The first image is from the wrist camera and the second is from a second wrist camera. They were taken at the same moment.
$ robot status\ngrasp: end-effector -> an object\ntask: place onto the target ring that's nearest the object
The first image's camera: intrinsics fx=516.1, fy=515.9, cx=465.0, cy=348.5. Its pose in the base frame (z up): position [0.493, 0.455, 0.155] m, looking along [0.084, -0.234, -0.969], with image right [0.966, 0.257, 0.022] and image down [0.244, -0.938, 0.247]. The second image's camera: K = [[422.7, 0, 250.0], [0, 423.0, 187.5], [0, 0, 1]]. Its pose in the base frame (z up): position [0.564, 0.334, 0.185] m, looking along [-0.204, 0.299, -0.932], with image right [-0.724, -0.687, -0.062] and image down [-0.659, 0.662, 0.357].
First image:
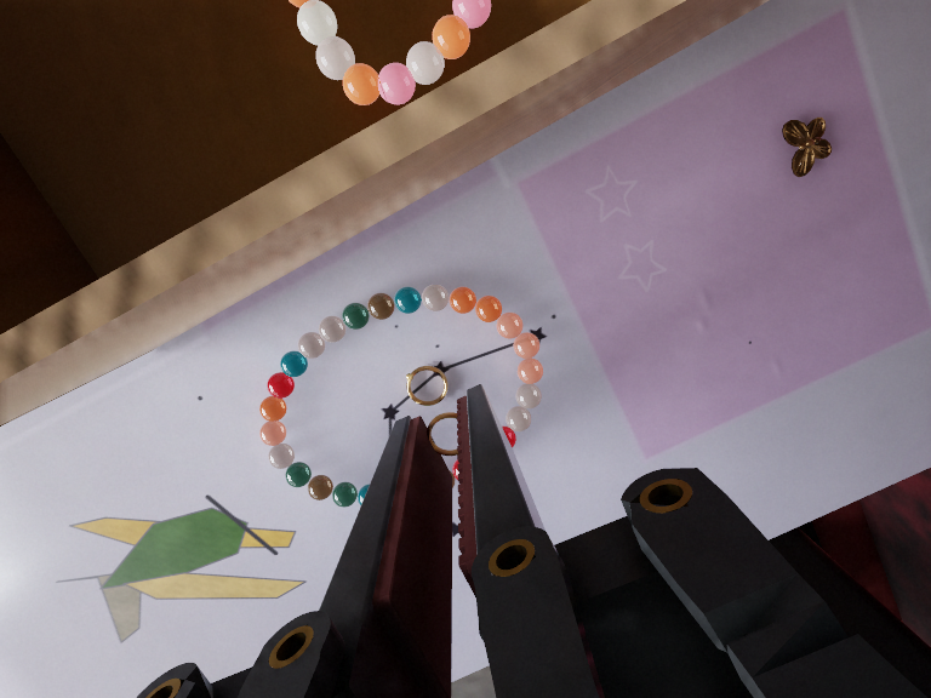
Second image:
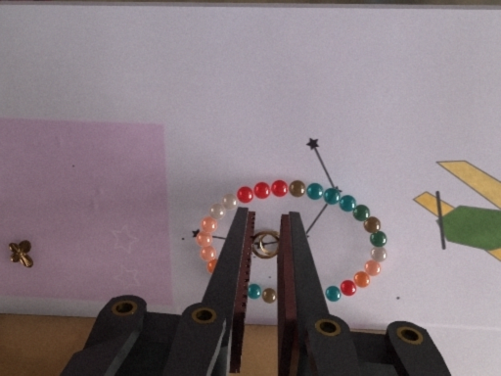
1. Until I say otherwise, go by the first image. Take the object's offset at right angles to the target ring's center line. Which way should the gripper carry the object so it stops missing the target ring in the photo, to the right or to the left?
It should carry it to the left.
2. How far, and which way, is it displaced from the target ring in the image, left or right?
8 mm right
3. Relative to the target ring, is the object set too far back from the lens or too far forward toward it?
Too far back from the lens, 6 mm.
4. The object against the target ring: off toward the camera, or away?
away
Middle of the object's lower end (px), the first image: (450, 431)
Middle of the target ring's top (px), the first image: (425, 386)
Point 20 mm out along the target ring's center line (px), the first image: (421, 410)
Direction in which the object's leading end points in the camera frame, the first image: [-0.04, -0.30, 0.95]
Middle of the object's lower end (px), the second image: (264, 244)
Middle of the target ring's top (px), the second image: (272, 244)
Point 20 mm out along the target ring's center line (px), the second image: (272, 267)
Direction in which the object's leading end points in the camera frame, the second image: [0.05, -0.30, 0.95]
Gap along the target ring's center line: 17 mm
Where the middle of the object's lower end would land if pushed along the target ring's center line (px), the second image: (266, 226)
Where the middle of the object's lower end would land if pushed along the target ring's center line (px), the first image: (451, 408)
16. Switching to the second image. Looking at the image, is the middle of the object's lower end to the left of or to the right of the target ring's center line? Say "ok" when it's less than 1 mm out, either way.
Left
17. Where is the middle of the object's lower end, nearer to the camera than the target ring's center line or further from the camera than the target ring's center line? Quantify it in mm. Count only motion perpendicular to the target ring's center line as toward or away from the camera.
Nearer, 10 mm
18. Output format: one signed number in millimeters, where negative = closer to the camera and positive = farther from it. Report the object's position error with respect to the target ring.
-10
